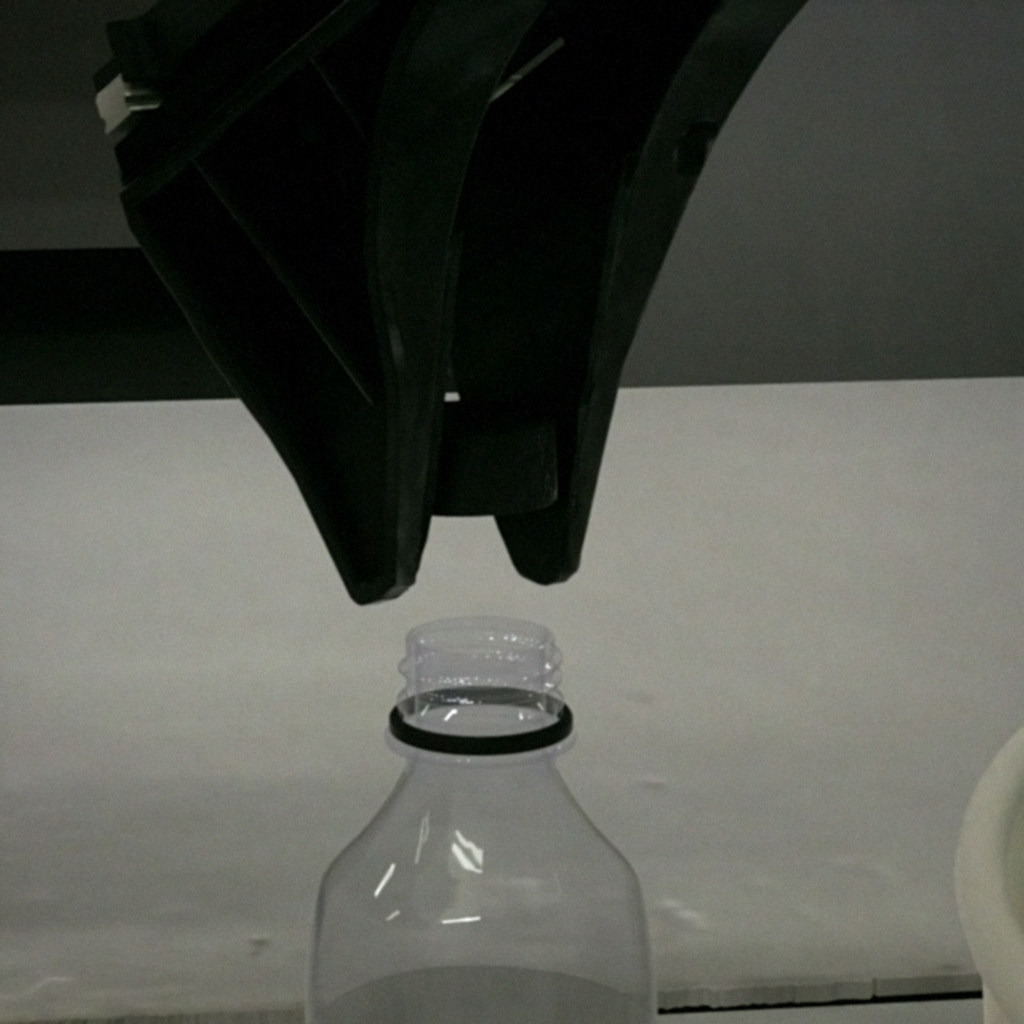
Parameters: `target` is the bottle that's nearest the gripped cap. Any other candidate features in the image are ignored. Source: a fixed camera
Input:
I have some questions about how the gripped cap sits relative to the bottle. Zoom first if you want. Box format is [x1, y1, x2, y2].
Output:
[270, 400, 620, 750]
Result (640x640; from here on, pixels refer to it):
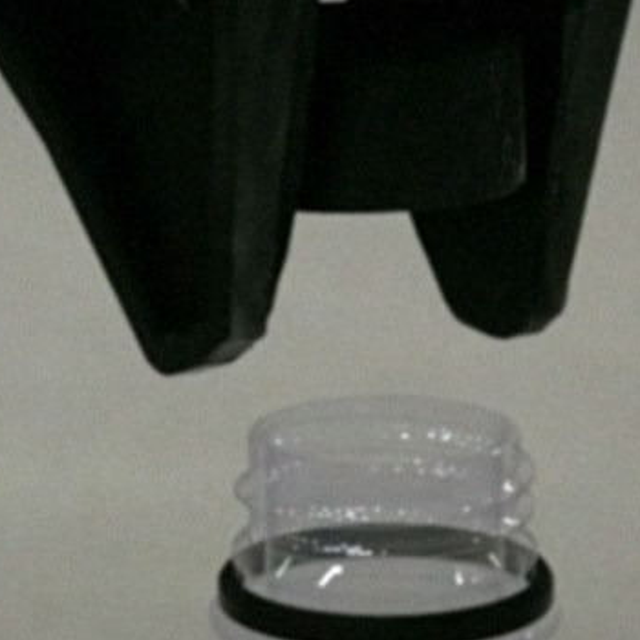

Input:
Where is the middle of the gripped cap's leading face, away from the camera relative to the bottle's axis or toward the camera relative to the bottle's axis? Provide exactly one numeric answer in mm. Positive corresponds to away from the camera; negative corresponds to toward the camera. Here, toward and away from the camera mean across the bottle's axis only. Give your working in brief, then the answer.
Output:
Lower end at (359, 180), bottle at (384, 430)
Gap along the axis ≈ 22.6 mm
Pushed straight on, it lands at (360, 421)
Its miss has a component of 9.7 px away from the camera
Scale that way ≈ 2.99 px/mm
Offset = 9.7 / 2.99 = 3.2 mm
Final answer: 3.2

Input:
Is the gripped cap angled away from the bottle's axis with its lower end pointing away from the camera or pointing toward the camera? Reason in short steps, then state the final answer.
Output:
If it were straight, the gripped cap would be seen about 76° from end-on
It's seen about 78° from end-on
Its top leans 78 - 76 = 2° away from the camera, so its lower end points toward the camera
Final answer: toward
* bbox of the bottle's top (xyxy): [249, 394, 519, 468]
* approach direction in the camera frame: [0.00, 0.97, 0.24]
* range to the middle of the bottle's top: 62.9 cm
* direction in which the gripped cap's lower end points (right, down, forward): [0.01, 0.98, 0.21]
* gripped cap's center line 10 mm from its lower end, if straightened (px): (359, 72)
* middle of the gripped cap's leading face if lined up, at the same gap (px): (383, 188)
